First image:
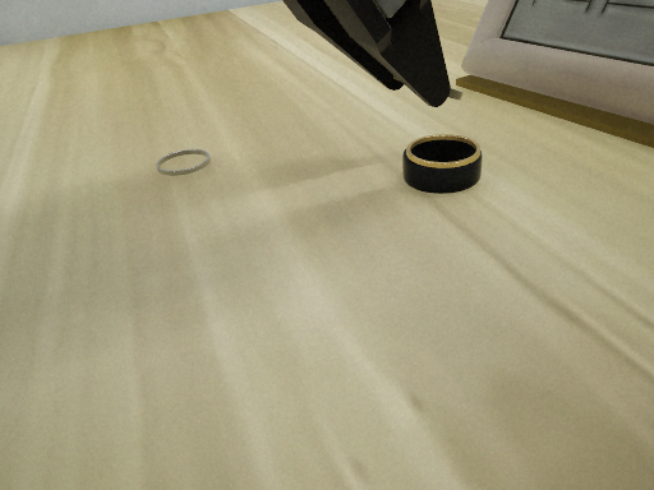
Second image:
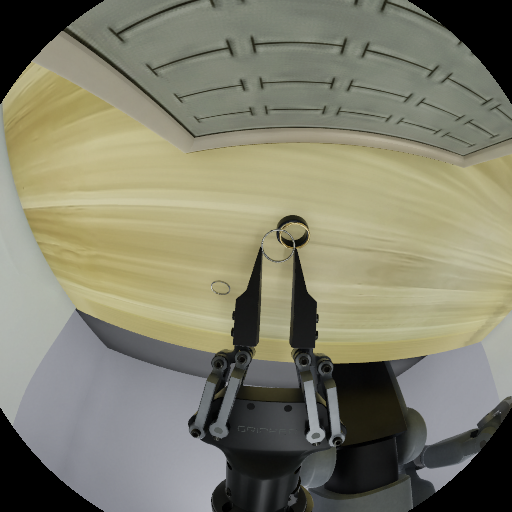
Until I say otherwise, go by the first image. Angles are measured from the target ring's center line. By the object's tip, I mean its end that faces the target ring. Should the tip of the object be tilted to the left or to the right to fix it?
The tip should be tilted to the right.
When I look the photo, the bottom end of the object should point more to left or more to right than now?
right
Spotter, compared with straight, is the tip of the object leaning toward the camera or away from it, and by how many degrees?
Toward the camera, 16°
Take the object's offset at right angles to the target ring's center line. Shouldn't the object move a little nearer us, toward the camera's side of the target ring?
Yes
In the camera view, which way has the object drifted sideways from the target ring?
To the left
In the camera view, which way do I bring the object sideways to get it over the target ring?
To the right
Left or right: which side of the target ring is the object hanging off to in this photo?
left
